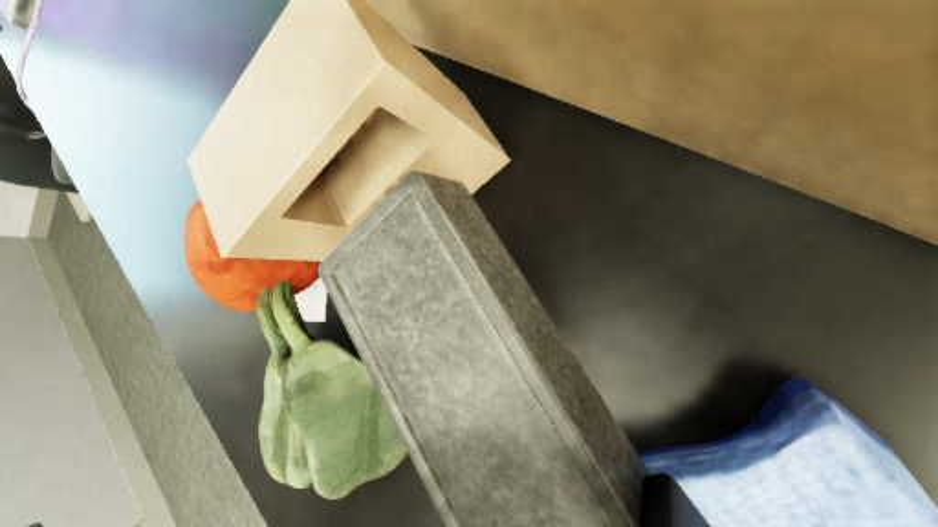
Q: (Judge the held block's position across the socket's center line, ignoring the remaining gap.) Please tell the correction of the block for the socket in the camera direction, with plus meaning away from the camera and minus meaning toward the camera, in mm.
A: +1.6 mm
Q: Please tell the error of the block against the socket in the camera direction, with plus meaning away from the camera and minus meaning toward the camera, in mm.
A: -1.6 mm
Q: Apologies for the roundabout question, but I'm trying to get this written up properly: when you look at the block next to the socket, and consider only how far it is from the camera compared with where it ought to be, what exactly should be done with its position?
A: Move it farther from the camera
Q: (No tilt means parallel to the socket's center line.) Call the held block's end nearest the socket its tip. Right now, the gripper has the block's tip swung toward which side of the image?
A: Left
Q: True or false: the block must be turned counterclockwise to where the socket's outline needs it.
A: False
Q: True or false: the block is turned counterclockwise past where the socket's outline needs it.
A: True
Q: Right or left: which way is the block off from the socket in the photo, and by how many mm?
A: Right, 1.7 mm
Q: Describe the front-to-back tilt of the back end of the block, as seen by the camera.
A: Leaning away from the camera
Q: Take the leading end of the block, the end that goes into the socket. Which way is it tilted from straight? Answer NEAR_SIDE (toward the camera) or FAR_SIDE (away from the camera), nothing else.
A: NEAR_SIDE
